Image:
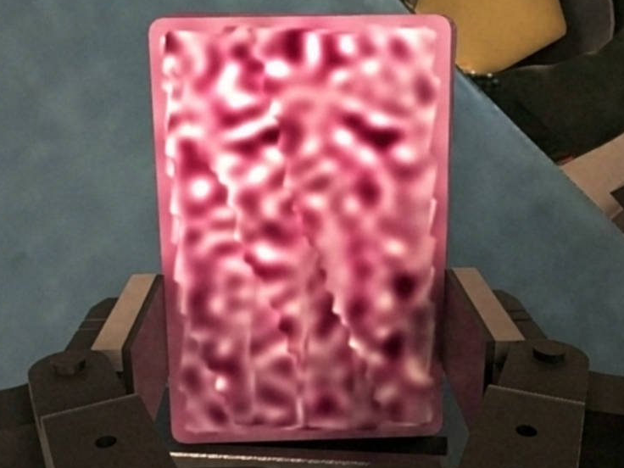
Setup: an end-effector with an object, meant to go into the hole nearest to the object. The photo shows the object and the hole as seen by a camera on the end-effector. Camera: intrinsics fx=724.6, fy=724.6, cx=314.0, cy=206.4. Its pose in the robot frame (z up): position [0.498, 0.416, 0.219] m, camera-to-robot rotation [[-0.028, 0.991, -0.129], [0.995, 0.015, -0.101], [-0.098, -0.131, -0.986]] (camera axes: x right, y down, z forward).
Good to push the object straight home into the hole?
Not yet. Roll the object 7.9° clockwise, as seen from its back end. Then push it straight in.
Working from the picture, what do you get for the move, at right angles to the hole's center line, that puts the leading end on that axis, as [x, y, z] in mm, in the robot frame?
[0.2, 0.2, 0.6]
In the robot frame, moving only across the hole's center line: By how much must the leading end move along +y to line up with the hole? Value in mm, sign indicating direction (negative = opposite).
0.2
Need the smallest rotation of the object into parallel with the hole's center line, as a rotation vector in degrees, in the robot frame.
[0, 0, 0]
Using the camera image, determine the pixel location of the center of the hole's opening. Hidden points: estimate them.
(307, 439)
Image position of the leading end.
(307, 434)
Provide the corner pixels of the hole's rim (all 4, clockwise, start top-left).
(177, 424), (447, 436), (449, 456), (166, 442)
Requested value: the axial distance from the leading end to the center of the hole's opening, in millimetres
0.9
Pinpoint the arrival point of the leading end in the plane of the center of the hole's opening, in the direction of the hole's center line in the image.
(307, 437)
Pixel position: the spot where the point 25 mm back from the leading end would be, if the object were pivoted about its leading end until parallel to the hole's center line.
(306, 328)
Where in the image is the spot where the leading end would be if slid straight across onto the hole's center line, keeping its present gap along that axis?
(307, 435)
